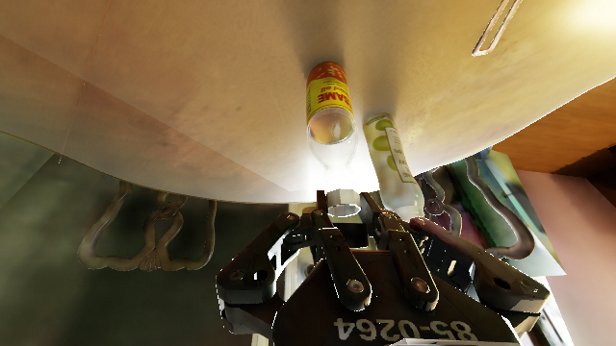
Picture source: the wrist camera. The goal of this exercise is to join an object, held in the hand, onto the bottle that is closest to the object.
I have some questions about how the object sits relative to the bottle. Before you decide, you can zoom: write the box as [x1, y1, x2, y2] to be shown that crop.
[280, 170, 380, 270]
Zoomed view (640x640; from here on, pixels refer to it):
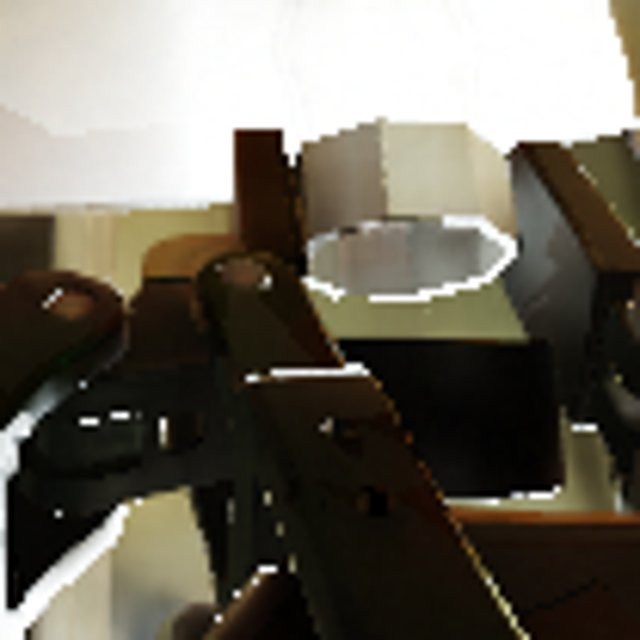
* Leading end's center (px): (411, 336)
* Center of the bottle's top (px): (404, 261)
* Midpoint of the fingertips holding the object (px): (386, 199)
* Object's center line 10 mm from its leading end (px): (414, 419)
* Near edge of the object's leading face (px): (406, 336)
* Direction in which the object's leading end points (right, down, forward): [0.01, -0.96, 0.26]
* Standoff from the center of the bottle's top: 10.1 mm
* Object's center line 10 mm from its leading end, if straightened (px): (421, 417)
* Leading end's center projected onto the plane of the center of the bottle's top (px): (402, 261)
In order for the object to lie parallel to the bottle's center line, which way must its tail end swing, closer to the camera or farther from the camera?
Closer
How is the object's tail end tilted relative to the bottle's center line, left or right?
Left
